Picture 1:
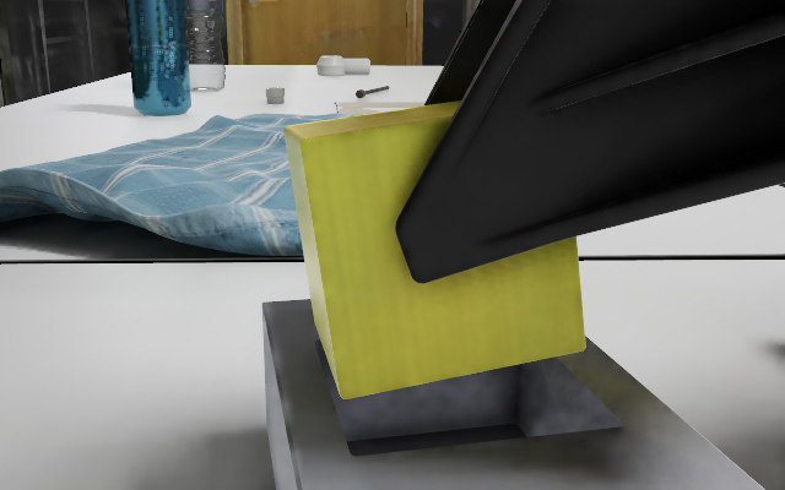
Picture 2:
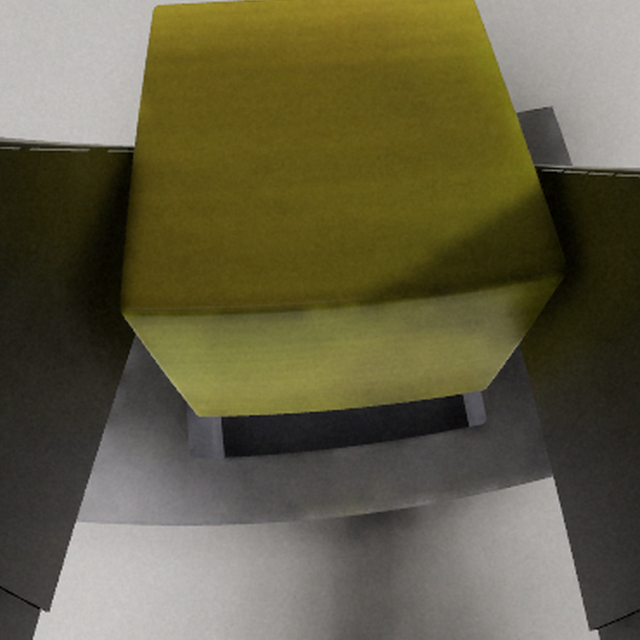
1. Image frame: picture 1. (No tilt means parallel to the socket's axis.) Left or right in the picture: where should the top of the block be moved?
Right
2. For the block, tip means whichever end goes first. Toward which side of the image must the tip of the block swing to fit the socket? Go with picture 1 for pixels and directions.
Left
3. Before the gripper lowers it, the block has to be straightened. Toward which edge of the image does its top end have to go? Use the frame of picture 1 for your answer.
Right
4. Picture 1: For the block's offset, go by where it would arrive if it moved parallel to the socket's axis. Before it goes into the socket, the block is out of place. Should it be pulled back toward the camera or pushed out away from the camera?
Pulled back
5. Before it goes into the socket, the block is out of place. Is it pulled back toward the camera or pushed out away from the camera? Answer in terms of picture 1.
Pushed out
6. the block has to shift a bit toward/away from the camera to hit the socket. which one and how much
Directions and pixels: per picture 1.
toward, 2.0 mm
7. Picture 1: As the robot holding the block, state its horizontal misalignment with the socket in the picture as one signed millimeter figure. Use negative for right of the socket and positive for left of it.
+3.8 mm
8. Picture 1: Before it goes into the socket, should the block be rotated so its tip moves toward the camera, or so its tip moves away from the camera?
It should be rotated so its tip moves away from the camera.
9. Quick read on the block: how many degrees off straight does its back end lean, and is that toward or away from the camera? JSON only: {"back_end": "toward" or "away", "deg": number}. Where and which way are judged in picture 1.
{"back_end": "away", "deg": 3}
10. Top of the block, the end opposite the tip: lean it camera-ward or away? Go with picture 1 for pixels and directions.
Camera-ward
